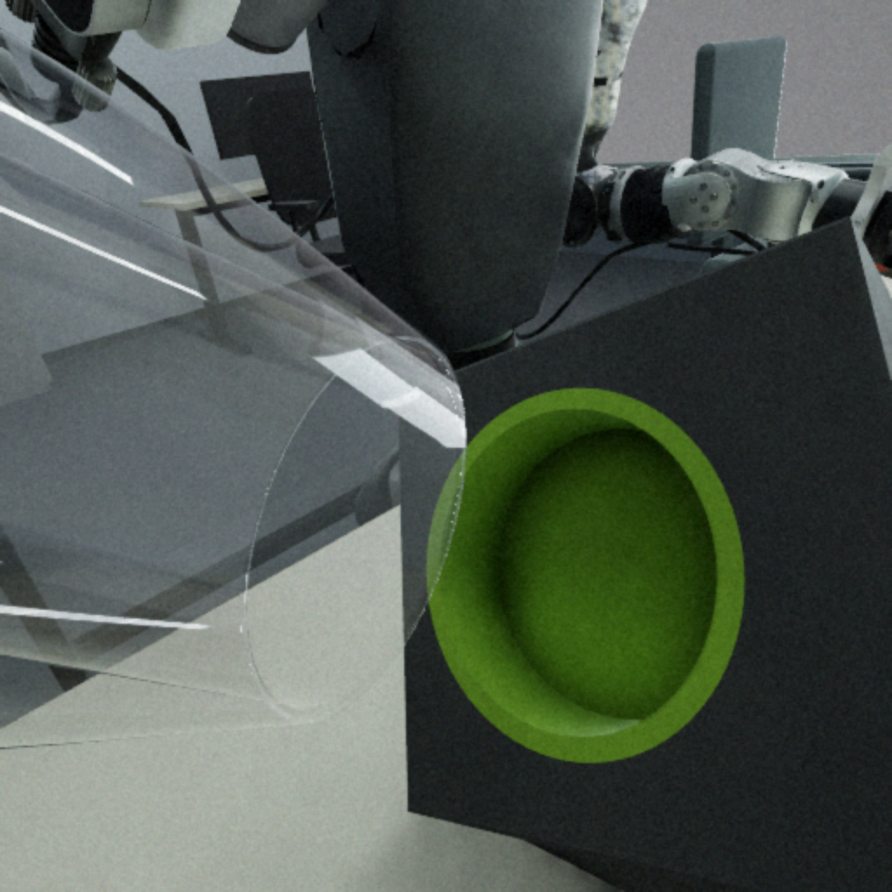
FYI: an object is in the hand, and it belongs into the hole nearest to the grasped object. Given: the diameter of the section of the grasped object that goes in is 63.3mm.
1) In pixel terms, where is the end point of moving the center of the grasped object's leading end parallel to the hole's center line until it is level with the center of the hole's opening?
(540, 534)
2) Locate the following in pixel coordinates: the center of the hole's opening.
(554, 564)
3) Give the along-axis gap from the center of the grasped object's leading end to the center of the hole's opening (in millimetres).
52 mm
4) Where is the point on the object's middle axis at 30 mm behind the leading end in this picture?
(124, 445)
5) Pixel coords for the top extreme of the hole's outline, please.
(563, 409)
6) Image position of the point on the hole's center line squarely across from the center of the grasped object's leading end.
(349, 552)
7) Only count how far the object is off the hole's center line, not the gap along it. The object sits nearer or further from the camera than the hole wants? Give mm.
Further, 4 mm.
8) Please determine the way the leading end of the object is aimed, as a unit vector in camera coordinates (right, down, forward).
[0.75, 0.33, 0.57]
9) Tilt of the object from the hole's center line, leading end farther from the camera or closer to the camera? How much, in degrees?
Closer, 8°
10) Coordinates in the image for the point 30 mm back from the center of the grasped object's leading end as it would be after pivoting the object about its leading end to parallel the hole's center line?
(124, 487)
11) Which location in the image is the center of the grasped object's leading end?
(337, 511)
